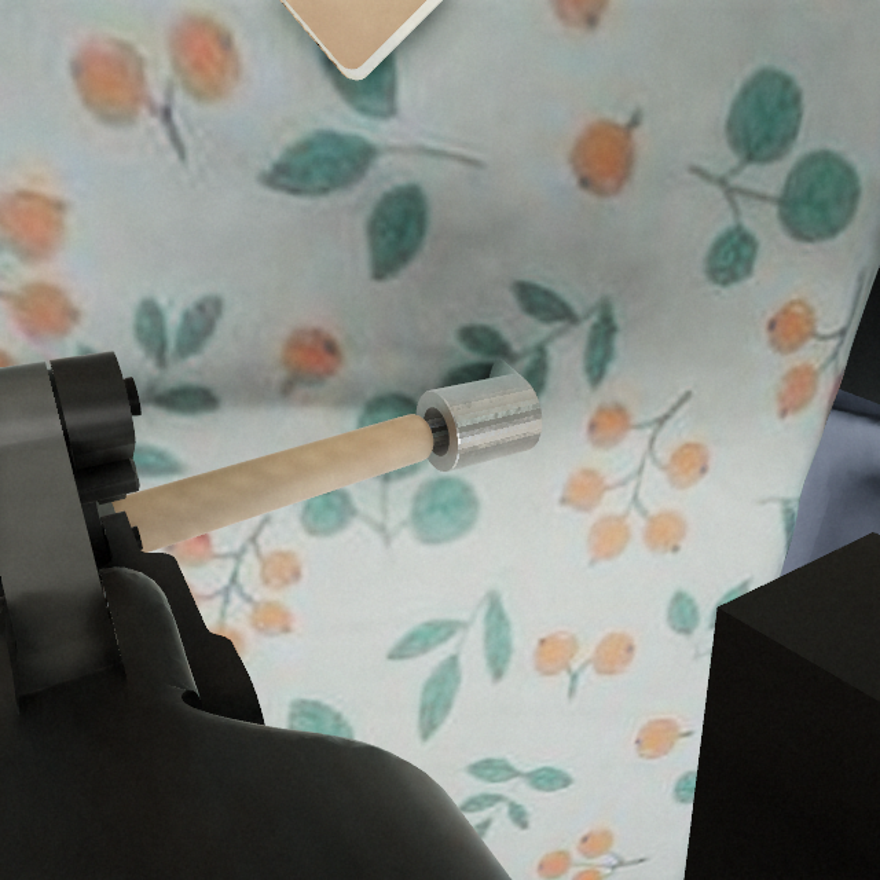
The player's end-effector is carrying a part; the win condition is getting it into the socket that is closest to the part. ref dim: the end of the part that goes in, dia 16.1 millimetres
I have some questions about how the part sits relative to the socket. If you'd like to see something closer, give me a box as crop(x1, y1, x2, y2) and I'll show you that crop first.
crop(280, 310, 510, 540)
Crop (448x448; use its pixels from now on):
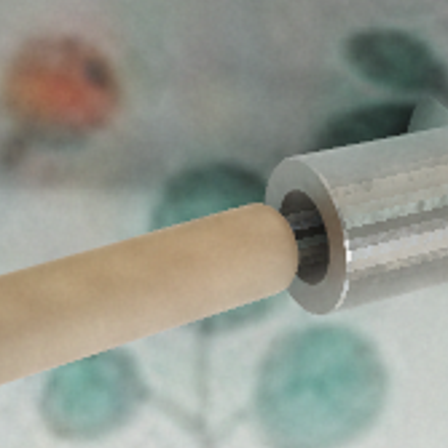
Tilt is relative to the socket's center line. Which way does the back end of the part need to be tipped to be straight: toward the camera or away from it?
The back end needs to be tipped away from the camera.
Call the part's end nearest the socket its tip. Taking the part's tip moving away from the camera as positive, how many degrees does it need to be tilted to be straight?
-6.3°
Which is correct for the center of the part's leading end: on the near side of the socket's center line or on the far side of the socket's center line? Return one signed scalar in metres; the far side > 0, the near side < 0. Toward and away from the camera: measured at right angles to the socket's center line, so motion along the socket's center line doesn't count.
0.004
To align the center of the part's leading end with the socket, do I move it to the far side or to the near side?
near side
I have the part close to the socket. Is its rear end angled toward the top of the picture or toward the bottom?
Bottom
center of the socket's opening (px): [303, 237]
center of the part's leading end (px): [283, 242]
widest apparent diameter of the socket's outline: 97 px
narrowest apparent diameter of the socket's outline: 46 px
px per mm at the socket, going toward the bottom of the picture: 5.8
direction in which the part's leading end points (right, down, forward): [0.78, -0.25, 0.57]
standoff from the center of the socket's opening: 0.002 m
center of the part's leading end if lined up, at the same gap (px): [293, 240]
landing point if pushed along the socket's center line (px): [293, 240]
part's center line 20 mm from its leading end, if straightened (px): [179, 267]
